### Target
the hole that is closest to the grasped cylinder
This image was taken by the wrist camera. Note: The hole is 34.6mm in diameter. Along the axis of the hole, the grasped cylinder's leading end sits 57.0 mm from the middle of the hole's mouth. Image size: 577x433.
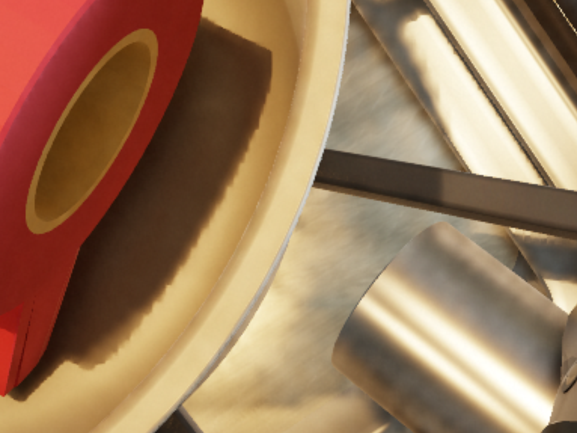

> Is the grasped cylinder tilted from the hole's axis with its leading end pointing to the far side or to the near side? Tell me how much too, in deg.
far side, 14°

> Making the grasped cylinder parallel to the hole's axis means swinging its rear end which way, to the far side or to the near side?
far side

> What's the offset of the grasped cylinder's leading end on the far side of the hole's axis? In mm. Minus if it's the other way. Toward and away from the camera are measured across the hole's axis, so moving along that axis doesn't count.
0.3

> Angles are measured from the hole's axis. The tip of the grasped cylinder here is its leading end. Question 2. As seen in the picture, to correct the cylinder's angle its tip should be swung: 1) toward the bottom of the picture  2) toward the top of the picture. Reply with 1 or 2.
1

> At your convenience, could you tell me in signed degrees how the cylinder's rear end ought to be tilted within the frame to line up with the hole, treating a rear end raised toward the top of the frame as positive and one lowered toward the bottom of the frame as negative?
+9°
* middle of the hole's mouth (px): (95, 132)
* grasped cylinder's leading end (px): (391, 294)
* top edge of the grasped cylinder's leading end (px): (447, 222)
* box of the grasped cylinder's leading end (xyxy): [330, 220, 448, 367]
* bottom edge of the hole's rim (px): (43, 221)
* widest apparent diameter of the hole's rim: 205 px
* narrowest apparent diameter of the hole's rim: 60 px
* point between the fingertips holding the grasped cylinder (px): (569, 420)
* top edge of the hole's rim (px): (146, 44)
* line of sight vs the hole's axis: 74°
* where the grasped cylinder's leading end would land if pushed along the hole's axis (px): (97, 130)
